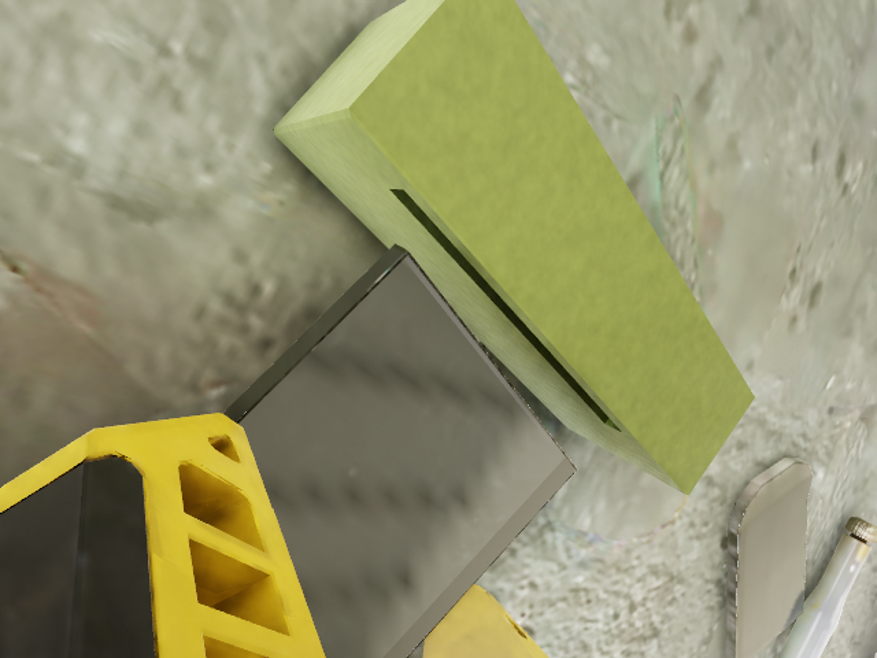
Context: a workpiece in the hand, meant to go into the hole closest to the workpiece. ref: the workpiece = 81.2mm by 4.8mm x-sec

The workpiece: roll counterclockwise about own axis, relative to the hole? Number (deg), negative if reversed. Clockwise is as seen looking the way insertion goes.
-9

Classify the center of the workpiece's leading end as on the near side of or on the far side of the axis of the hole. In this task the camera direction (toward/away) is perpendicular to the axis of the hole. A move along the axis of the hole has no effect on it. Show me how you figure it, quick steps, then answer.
Leading end at (505, 379), hole at (525, 331)
Gap along the axis ≈ 10.3 mm
Pushed straight in, it lands at (533, 341)
Its miss has a component of 3.0 px to the far side
Scale that way ≈ 1.1 px/mm
Offset = 3.0 / 1.1 = 2.7 mm
Final answer: Far side

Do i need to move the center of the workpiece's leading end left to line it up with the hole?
Yes

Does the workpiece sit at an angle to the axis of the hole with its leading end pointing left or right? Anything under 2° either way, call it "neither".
Right
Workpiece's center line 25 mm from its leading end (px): (422, 466)
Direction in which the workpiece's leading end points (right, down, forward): [0.70, -0.71, 0.12]
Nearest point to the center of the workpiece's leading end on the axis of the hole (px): (495, 369)
